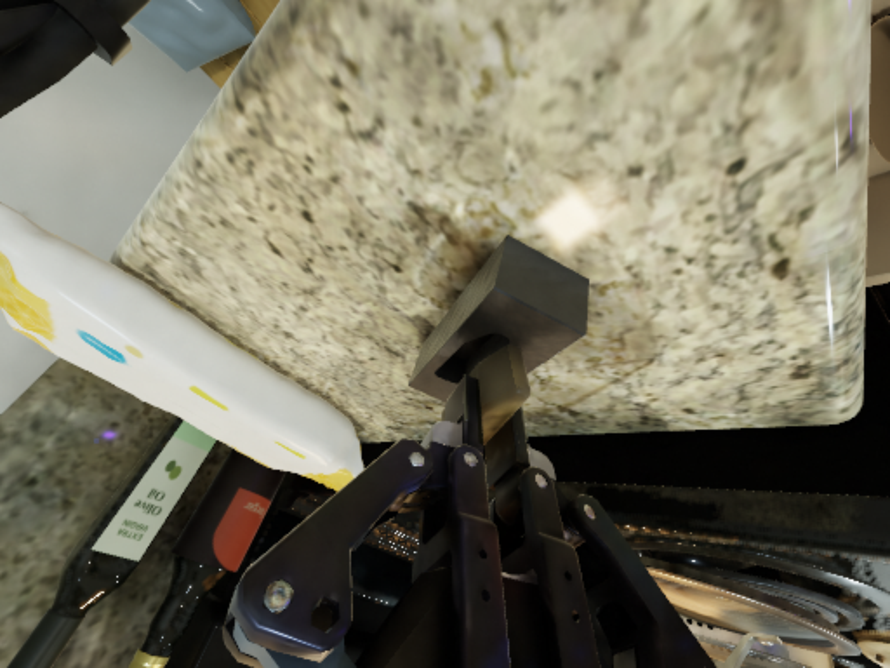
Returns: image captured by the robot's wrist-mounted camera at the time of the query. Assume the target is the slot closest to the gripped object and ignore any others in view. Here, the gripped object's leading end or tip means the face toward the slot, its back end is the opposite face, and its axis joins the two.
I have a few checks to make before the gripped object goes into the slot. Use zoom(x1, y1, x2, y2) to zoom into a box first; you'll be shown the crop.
zoom(390, 290, 570, 470)
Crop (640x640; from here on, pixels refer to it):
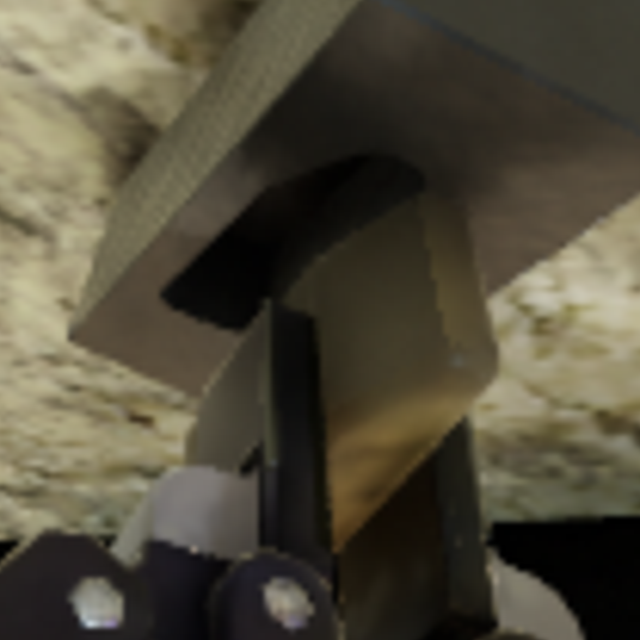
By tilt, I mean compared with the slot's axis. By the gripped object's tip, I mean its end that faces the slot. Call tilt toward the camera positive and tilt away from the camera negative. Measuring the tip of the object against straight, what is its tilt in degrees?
-17°
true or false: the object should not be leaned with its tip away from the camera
true
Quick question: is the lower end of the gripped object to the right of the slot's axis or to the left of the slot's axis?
Right
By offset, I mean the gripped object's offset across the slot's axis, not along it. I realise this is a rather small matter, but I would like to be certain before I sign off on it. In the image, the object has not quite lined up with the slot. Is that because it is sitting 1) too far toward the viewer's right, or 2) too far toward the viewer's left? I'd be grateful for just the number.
1
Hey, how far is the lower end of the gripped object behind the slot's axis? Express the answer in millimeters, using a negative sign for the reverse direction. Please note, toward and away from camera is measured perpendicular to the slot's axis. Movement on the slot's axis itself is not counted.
-1
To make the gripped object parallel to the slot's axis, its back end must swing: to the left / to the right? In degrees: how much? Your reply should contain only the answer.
Left, 12°
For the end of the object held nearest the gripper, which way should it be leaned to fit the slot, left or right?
left
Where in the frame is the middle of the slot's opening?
[279, 246]
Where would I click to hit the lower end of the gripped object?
[314, 326]
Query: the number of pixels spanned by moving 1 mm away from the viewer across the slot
3.9
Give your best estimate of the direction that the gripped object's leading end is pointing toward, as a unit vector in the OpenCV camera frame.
[0.02, -0.61, 0.79]
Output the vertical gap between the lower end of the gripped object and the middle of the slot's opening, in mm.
11 mm
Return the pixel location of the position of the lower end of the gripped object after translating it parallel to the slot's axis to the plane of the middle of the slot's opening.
[330, 255]
